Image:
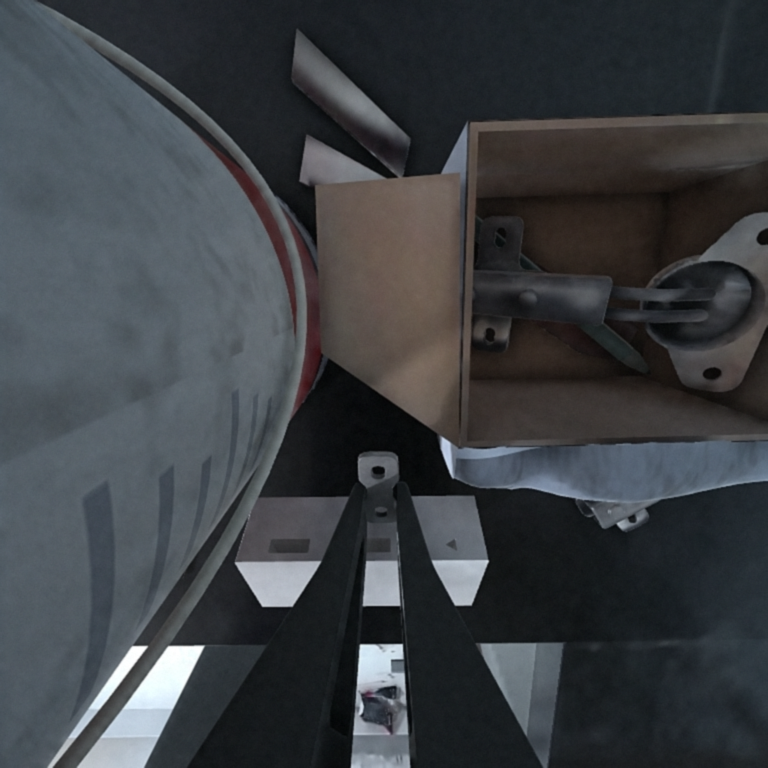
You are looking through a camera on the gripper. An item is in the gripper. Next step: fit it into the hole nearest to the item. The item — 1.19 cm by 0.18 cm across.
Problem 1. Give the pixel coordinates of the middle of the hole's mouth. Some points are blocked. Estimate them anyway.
[370, 545]
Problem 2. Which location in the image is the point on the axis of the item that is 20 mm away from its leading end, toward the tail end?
[379, 490]
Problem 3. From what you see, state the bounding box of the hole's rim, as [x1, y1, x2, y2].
[350, 538, 390, 552]
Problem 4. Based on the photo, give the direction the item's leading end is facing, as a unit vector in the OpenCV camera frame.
[0.03, 0.74, 0.68]
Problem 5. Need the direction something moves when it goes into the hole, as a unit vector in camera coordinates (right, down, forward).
[0.01, 0.77, 0.64]
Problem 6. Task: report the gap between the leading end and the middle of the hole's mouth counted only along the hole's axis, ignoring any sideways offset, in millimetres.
23.2
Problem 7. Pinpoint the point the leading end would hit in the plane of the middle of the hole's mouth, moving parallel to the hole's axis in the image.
[383, 552]
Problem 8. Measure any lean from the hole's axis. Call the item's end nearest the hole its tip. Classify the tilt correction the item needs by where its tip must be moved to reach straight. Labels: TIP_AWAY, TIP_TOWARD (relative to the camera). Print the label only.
TIP_TOWARD
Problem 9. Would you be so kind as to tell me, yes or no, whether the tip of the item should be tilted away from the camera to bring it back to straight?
No
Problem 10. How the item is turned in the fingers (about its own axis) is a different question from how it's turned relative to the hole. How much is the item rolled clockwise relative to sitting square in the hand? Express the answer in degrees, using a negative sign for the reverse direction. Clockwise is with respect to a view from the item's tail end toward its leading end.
0
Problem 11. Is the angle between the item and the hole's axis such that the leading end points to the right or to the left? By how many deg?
1° right
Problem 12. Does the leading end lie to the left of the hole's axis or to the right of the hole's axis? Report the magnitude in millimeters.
4.7 mm right
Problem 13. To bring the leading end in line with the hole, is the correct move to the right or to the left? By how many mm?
4.7 mm left
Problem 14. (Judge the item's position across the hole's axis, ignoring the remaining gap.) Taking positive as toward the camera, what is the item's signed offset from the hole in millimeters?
+3.1 mm
